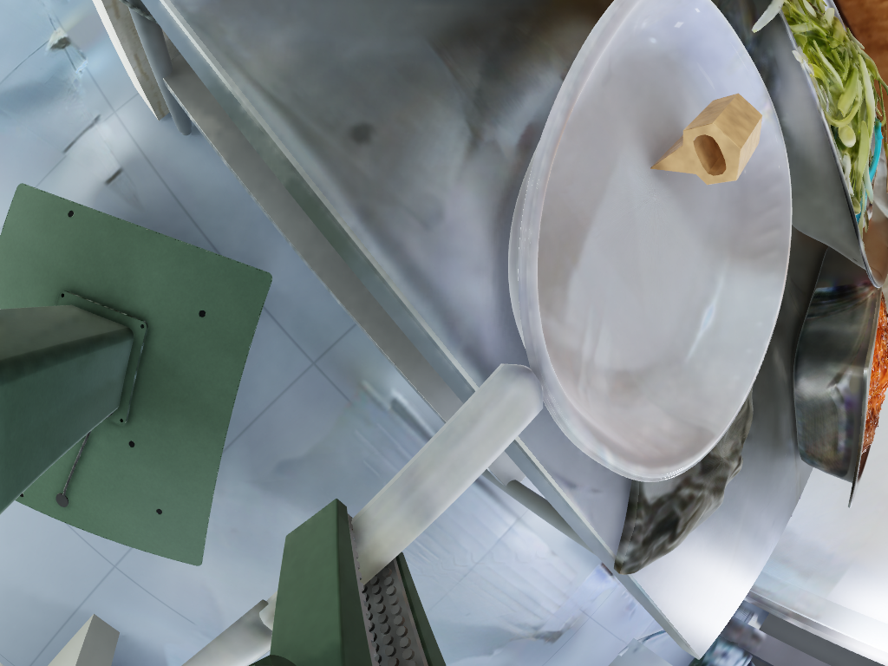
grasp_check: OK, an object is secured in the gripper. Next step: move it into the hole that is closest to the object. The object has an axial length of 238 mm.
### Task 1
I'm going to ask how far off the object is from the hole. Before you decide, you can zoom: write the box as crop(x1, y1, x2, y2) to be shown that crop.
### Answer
crop(300, 90, 810, 600)
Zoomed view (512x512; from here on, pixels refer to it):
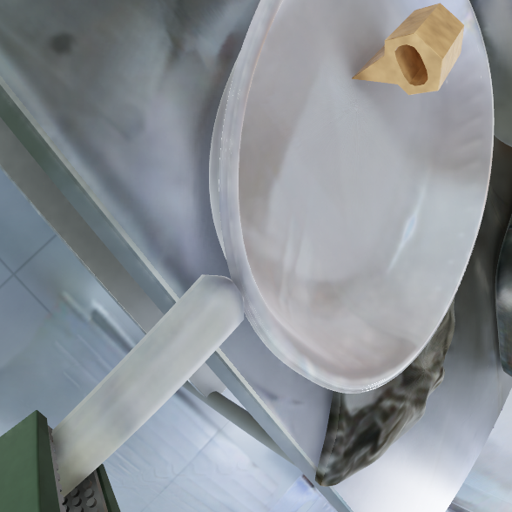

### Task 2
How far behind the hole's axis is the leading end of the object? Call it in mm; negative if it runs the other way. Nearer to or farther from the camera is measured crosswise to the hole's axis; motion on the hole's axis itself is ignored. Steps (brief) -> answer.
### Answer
Leading end at [232, 287], hole at [411, 65]
Gap along the axis ≈ 173.9 mm
Pushed straight in, it lands at [418, 66]
Its miss has a component of 3.2 px toward the viewer
Scale that way ≈ 1.39 px/mm
Offset = 3.2 / 1.39 = 2.3 mm
So: -2.3

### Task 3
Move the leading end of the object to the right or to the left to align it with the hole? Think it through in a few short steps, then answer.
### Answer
Leading end at [232, 287], hole at [411, 65]
Gap along the axis ≈ 173.9 mm
Pushed straight in, it lands at [418, 66]
Its miss has a component of 6.0 px to the right
Scale that way ≈ 1.77 px/mm
Offset = 6.0 / 1.77 = 3.4 mm
So: Left

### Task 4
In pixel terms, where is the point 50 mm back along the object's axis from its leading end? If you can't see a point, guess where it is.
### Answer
[127, 395]

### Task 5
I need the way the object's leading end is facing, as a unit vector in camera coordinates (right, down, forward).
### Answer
[0.70, -0.66, 0.28]

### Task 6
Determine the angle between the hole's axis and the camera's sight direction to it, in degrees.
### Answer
32°

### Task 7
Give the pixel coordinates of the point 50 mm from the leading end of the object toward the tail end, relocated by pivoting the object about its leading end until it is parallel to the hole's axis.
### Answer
[126, 394]

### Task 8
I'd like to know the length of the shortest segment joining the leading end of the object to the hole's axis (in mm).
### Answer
4.1 mm
